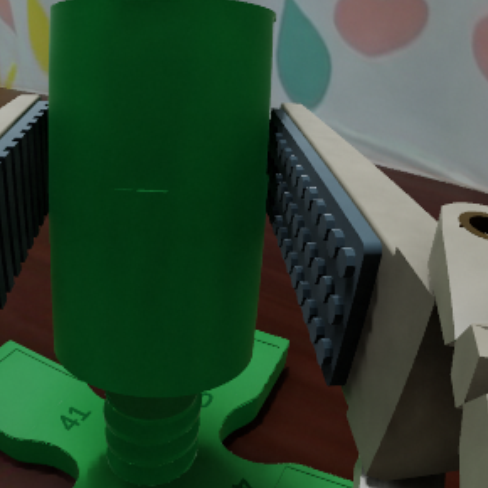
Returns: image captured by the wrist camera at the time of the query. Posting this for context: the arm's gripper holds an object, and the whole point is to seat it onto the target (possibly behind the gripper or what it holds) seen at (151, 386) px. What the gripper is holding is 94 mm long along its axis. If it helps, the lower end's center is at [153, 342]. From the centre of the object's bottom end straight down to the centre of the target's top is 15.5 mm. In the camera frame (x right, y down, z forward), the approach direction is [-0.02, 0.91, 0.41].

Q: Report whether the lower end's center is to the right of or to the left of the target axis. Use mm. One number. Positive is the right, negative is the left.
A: 0.5

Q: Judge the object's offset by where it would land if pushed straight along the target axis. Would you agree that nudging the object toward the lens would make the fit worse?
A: Yes

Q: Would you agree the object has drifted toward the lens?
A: Yes

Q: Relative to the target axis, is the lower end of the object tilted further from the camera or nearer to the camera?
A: nearer

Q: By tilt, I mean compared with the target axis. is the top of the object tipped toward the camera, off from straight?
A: no
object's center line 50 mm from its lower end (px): [160, 101]
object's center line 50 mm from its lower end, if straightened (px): [156, 109]
